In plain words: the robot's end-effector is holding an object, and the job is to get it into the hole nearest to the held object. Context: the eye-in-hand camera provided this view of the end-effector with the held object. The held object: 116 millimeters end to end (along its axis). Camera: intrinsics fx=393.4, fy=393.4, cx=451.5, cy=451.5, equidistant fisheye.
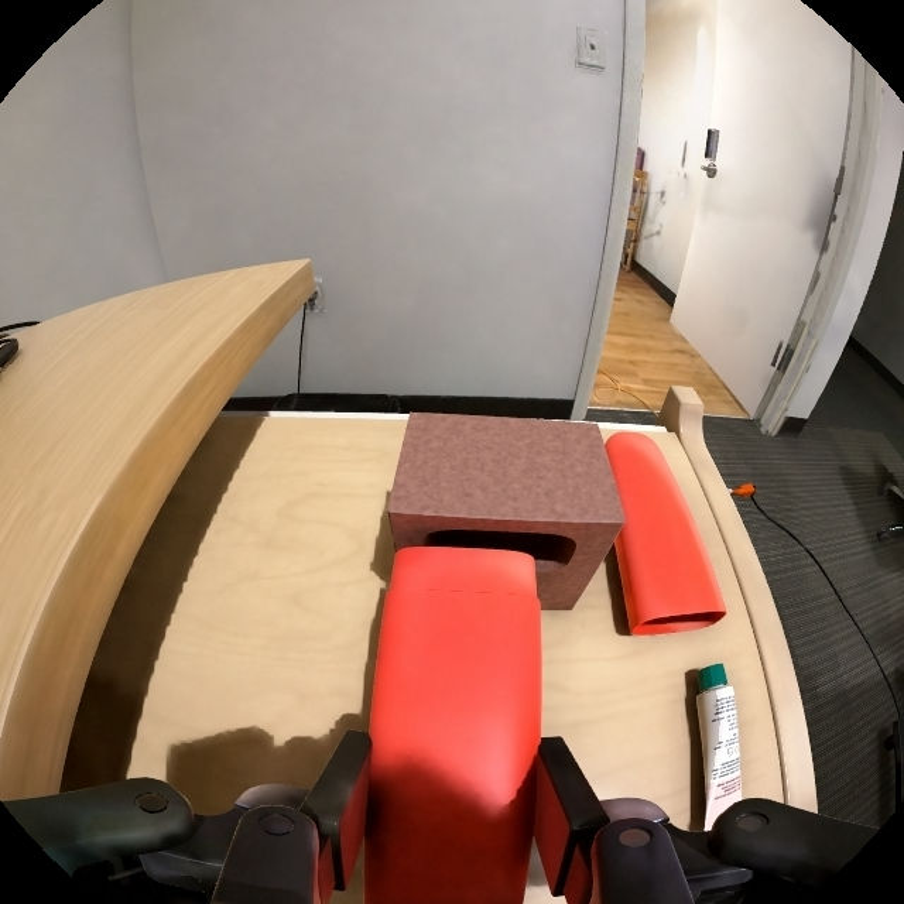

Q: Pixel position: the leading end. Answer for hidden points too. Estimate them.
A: (464, 562)

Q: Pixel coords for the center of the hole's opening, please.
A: (499, 553)

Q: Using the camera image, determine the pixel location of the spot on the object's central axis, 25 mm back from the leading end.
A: (460, 643)

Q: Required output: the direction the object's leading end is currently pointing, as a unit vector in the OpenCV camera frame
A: [0.06, -0.71, 0.70]

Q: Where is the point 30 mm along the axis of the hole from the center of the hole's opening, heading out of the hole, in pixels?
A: (499, 648)

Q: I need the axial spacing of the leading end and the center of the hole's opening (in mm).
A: 3.9

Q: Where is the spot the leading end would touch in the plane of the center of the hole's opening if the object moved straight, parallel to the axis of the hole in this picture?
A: (465, 551)

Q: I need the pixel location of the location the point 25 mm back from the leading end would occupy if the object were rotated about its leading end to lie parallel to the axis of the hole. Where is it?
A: (459, 642)

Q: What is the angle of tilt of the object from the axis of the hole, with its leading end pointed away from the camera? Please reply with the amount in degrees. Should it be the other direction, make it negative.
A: -2

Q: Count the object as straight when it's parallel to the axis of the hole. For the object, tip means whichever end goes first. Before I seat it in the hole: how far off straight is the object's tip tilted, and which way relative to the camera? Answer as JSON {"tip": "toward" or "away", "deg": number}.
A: {"tip": "toward", "deg": 2}

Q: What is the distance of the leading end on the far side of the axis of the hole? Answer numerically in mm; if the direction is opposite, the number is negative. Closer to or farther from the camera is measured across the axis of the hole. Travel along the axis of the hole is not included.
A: -0.5

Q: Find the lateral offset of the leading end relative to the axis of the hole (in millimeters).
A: 10.3
